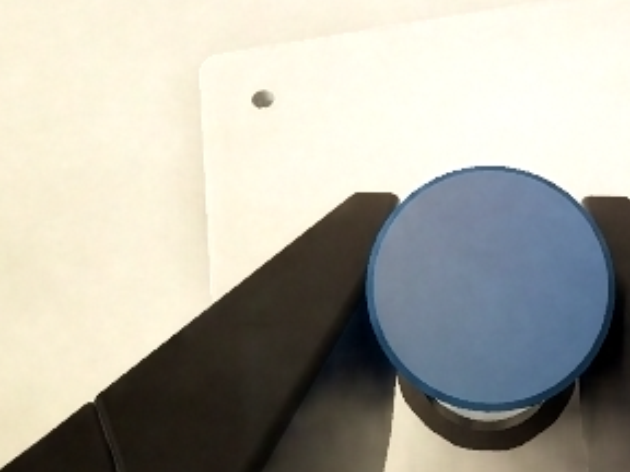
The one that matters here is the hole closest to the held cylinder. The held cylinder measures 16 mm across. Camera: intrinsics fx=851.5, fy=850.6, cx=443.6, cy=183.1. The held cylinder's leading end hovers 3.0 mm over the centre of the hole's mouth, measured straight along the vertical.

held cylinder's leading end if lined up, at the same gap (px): (486, 352)
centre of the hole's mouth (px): (486, 360)
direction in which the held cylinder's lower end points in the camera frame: [0.04, 0.28, 0.96]
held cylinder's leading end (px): (486, 351)
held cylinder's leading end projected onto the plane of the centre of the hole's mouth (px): (486, 359)
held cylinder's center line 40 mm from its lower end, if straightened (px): (495, 185)

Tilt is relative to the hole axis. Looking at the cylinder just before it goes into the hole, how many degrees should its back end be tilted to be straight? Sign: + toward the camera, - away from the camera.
-14°

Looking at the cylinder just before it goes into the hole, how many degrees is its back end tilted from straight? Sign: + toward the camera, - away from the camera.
+14°
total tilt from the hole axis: 14°
